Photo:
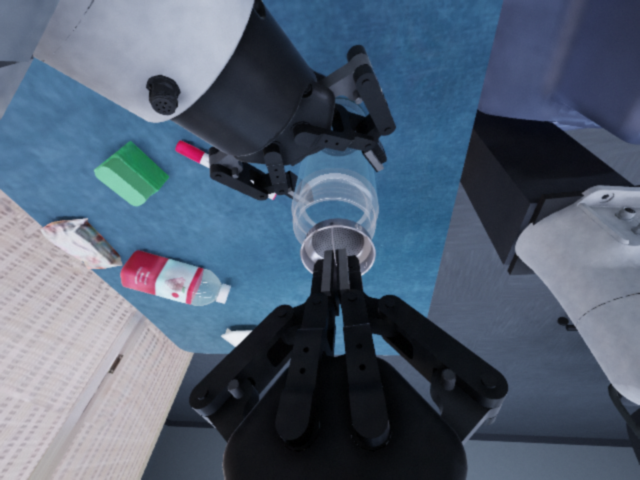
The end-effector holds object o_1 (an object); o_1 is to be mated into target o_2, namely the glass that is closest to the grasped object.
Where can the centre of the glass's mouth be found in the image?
(333, 230)

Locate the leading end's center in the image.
(337, 242)

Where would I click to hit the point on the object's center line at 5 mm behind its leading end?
(337, 246)

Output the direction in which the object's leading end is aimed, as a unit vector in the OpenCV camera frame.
[0.06, -0.63, 0.78]

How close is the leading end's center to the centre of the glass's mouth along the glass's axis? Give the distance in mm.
12.4 mm

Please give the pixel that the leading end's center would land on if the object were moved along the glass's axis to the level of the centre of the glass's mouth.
(338, 230)

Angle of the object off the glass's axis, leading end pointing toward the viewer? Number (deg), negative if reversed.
-6.0

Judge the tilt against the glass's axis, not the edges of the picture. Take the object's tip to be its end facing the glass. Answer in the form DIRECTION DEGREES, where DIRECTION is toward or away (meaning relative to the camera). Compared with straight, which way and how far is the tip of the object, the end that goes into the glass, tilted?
away 6.0
